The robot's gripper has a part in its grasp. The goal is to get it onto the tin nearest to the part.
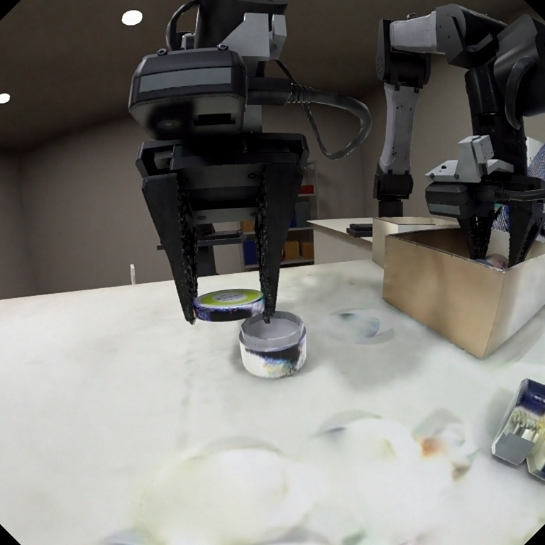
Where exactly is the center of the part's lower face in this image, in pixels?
(230, 309)

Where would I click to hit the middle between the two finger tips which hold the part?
(230, 321)

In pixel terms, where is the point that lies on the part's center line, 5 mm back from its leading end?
(229, 300)

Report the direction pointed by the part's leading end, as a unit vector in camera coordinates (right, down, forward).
[0.06, 0.98, 0.17]

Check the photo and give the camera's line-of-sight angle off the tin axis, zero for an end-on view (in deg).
62 degrees

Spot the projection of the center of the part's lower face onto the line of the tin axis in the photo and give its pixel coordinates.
(270, 305)

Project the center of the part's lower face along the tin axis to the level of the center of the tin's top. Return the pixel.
(232, 327)

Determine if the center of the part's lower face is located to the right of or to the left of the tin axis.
Left

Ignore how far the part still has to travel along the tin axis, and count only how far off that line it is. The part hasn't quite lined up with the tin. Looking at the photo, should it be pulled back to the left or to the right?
It should be pulled back to the right.

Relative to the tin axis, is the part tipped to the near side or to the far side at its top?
Far side

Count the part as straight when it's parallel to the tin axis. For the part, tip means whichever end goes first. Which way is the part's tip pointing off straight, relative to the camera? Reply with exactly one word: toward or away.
toward

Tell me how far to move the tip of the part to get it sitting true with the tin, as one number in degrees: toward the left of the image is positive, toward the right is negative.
-2°

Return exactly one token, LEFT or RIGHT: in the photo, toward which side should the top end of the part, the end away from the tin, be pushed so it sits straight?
LEFT
